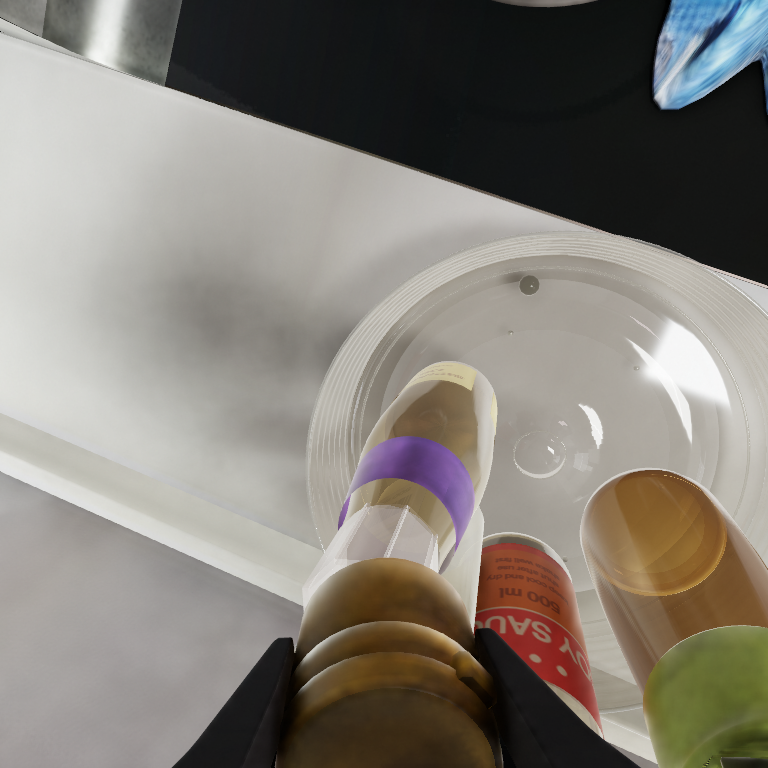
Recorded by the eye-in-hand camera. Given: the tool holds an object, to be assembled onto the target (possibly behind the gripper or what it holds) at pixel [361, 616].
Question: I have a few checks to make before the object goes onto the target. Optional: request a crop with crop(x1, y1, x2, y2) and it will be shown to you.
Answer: crop(250, 448, 570, 768)
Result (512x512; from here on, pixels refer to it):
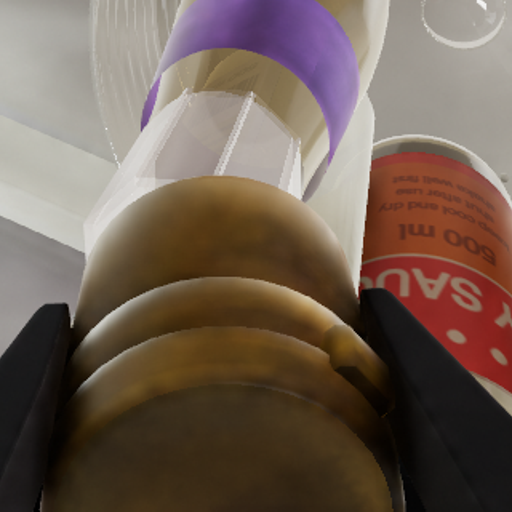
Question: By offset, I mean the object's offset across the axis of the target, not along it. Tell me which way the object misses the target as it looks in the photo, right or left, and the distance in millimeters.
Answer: Right, 5.9 millimeters
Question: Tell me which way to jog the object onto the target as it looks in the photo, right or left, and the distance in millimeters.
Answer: Left, 5.9 millimeters
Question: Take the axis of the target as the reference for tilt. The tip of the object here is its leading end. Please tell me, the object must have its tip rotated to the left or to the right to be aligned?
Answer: To the right.
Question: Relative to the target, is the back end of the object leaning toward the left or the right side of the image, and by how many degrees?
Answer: Toward the right side, 12.7 degrees
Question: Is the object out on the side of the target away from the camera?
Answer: No
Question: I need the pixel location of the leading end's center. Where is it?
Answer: (216, 293)
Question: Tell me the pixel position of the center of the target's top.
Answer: (177, 269)
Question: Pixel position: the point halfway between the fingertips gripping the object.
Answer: (216, 338)
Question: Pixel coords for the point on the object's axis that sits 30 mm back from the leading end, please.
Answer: (222, 501)
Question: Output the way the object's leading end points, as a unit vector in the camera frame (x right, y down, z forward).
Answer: [-0.02, -0.22, 0.98]
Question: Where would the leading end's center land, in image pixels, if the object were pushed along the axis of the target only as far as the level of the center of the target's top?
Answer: (228, 259)
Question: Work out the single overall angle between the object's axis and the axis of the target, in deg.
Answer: 13.2°
